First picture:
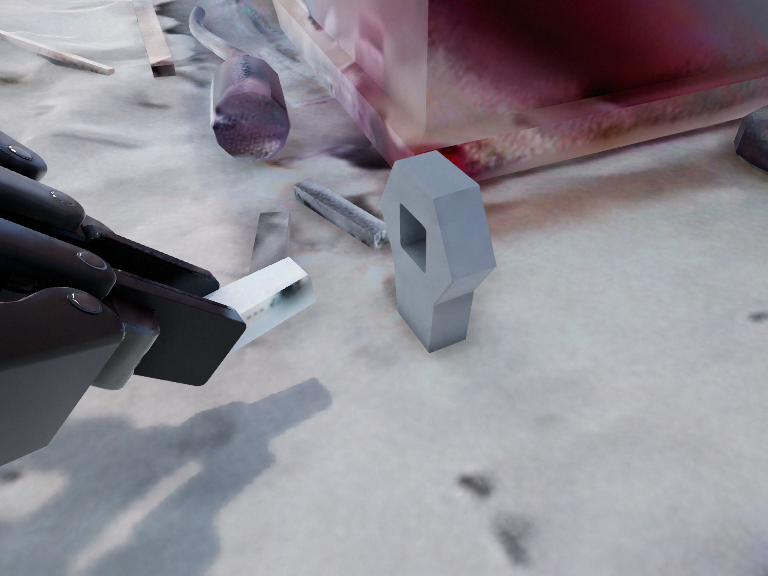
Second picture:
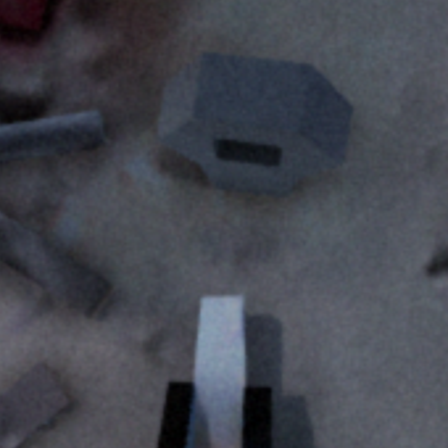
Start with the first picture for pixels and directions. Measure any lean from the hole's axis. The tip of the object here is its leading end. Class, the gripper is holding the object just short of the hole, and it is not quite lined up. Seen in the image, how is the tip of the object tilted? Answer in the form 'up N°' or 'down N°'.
up 10°
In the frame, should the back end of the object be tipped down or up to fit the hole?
up
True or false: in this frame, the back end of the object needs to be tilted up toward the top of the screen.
True
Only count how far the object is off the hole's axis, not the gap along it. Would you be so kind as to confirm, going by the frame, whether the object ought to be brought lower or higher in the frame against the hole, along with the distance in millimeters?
Higher, 1.6 mm
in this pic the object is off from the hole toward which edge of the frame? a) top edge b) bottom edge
b
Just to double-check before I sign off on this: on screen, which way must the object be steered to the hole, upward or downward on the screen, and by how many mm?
Upward, 1.6 mm
